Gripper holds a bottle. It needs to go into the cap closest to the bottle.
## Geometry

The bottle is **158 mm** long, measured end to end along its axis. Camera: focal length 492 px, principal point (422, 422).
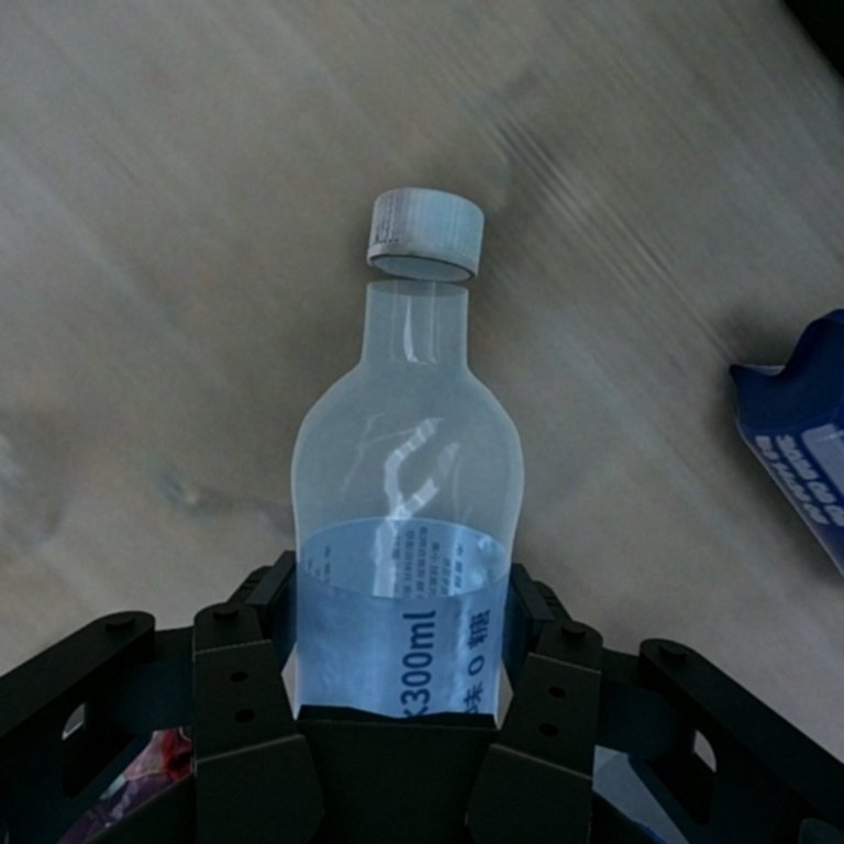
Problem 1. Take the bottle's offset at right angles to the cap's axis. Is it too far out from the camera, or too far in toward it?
Too far in toward the camera, 15 mm.

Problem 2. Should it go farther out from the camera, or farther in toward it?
Farther out from the camera, 15 mm.

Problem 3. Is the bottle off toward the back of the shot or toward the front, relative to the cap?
Toward the front

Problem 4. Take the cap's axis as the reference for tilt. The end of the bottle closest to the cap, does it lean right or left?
It leans left.

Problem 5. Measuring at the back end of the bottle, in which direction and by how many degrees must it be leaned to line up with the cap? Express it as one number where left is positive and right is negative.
+5°

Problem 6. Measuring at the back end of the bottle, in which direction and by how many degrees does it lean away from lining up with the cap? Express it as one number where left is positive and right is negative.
-5°
